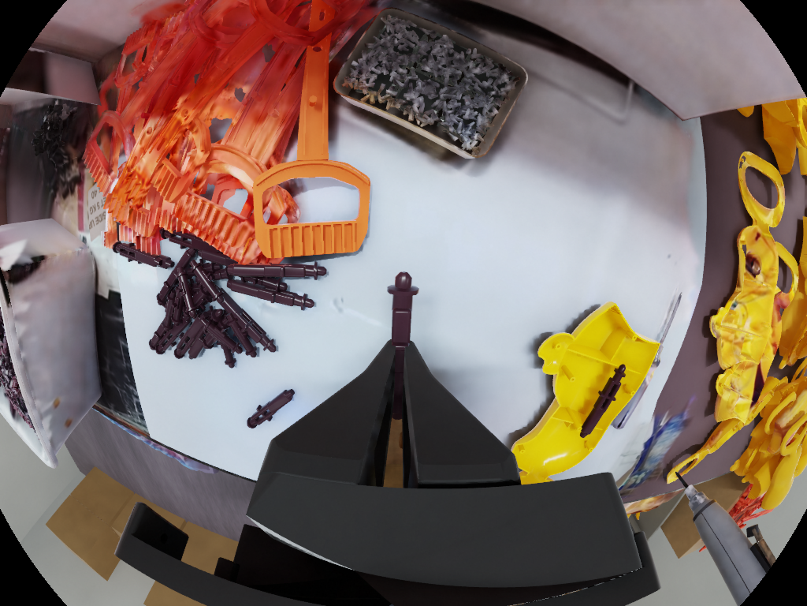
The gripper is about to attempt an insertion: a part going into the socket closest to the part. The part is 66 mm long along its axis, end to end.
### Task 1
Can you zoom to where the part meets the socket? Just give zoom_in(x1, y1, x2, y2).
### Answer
zoom_in(320, 330, 460, 470)
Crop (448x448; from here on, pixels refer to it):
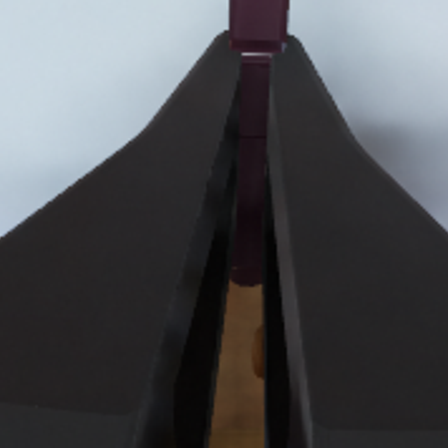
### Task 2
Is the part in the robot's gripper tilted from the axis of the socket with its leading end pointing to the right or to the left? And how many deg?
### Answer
6 deg left
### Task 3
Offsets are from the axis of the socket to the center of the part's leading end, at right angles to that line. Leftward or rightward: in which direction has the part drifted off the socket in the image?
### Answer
Leftward
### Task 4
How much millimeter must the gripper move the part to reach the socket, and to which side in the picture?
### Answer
4.7 mm to the right
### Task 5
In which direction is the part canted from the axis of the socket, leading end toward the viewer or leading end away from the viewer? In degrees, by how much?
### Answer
1 deg away
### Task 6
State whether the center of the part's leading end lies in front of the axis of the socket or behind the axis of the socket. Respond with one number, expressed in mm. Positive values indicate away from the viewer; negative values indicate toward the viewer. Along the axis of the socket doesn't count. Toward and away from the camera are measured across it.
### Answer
0.3
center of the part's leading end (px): (248, 276)
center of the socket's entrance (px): (286, 350)
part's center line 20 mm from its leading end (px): (252, 160)
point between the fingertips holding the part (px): (257, 70)
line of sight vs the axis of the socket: 47 deg
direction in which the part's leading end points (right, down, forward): [-0.04, 0.94, 0.33]
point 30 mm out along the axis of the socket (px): (275, 188)
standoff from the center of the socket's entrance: 14.9 mm
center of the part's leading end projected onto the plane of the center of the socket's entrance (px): (254, 351)
